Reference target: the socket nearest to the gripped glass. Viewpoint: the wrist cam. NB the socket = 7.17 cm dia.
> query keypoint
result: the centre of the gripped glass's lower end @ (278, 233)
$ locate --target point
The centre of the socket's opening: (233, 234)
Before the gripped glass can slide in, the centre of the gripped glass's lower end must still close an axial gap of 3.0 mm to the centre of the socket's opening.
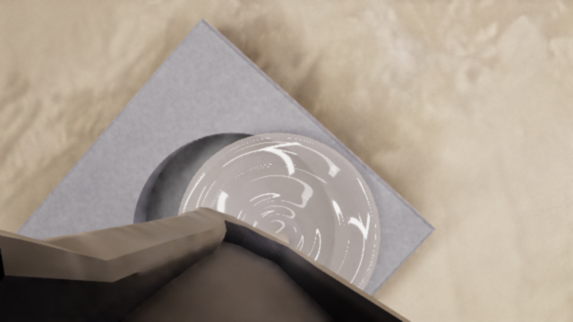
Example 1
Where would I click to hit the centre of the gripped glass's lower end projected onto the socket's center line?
(232, 235)
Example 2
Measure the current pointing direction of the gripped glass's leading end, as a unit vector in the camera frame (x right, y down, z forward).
[0.06, -0.09, 0.99]
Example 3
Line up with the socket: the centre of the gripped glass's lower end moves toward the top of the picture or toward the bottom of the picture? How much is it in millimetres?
Down, 1.0 mm
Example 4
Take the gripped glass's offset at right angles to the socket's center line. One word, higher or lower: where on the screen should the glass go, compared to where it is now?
lower
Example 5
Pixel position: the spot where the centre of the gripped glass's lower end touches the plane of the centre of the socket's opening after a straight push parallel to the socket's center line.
(278, 231)
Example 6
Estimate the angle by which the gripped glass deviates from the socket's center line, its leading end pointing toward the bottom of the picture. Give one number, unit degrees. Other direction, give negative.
0
